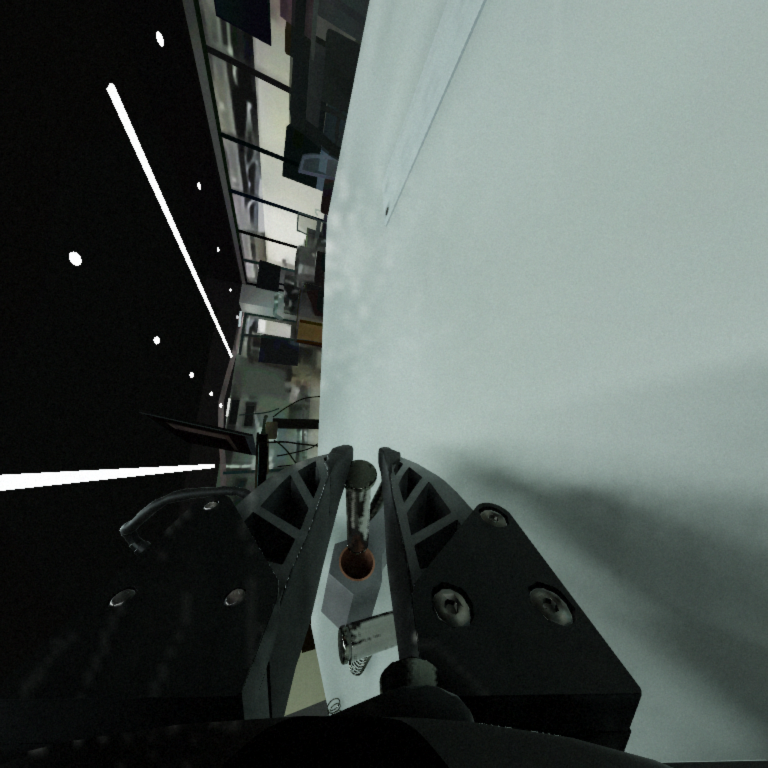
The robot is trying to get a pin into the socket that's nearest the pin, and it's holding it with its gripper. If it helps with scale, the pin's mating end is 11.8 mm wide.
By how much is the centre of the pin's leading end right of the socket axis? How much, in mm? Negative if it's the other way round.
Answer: -2
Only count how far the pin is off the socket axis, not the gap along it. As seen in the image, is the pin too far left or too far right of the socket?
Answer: Too far left
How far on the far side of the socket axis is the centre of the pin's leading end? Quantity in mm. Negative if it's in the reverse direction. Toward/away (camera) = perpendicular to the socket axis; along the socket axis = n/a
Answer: +7
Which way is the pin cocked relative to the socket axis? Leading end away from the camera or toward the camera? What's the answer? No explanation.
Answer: Away
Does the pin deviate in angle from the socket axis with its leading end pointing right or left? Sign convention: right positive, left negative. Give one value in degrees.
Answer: +7
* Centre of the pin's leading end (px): [357, 544]
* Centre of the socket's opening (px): [357, 561]
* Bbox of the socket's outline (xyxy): [340, 545, 373, 579]
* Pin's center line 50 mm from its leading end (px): [358, 485]
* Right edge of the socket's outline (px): [372, 565]
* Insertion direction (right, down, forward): [-0.20, 0.93, 0.30]
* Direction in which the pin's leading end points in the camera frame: [-0.06, 0.87, 0.49]
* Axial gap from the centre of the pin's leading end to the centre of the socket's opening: 4 mm
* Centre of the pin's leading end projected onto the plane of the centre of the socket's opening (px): [356, 549]
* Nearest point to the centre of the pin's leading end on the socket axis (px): [358, 556]
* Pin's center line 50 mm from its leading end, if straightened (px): [374, 471]
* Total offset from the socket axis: 7 mm
